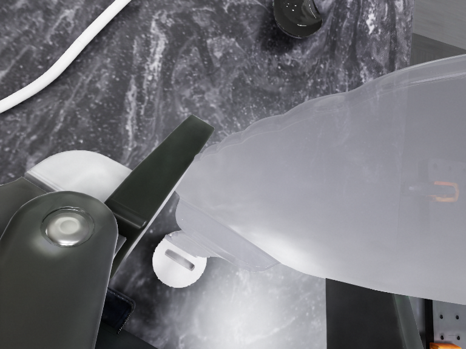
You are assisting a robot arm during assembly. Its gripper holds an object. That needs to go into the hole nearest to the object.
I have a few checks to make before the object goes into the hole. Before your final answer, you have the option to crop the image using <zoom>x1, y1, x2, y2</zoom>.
<zoom>130, 190, 230, 290</zoom>
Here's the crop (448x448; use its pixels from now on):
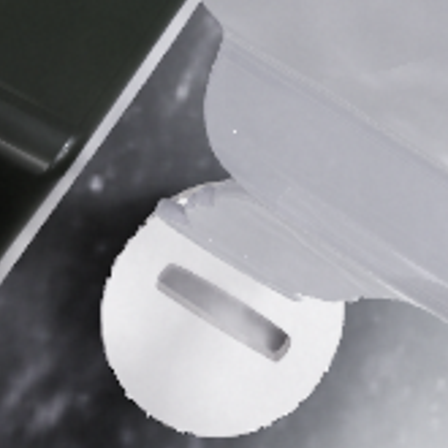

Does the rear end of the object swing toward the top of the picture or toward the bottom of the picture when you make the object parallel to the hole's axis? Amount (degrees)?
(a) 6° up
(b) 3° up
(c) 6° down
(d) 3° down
c

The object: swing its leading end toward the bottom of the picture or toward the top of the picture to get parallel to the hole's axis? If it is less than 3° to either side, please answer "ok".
Up

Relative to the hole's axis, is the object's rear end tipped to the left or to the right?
Right

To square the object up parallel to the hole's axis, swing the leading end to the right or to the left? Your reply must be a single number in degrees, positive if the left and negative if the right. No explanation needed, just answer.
-9

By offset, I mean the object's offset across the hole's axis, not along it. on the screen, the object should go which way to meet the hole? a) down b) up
a

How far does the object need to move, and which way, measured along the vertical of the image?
10.8 mm toward the bottom
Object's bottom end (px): (217, 248)
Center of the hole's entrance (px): (224, 311)
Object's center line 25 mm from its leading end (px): (243, 245)
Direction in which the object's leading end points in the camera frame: [-0.34, 0.26, 0.91]

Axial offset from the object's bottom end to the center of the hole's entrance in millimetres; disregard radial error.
Hard to tell from nearly end-on: about 0 to 10 mm. A side view would help.
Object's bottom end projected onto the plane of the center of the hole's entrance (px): (217, 247)
